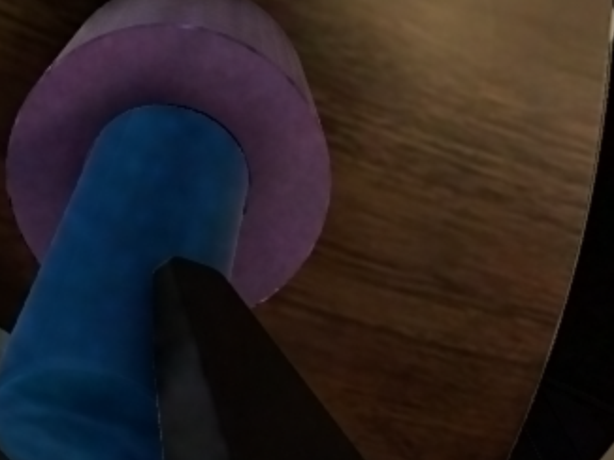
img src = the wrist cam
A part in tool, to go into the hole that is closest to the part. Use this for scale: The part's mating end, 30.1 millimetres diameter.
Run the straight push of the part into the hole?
Not yet. Tilt the part's tail end 3.9 deg right and 17.9 deg to the near side, pivoting on its leading end. Move the part 6.1 mm to the far side. Then slide it straight in.

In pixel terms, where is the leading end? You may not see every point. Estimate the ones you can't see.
(170, 168)

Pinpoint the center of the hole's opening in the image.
(166, 185)

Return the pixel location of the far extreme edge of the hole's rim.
(152, 260)

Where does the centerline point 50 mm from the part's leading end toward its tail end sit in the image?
(107, 378)

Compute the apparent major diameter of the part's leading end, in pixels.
158 px

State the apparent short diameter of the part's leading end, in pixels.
123 px

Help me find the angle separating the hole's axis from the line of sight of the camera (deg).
21.8 deg

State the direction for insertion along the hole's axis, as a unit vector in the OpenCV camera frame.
[0.08, -0.31, 0.95]

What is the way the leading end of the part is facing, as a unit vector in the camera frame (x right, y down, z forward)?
[0.19, -0.57, 0.80]

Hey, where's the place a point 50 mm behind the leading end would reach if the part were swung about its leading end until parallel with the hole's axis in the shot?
(146, 297)

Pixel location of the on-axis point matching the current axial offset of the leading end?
(163, 197)

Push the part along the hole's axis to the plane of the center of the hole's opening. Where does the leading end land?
(172, 156)
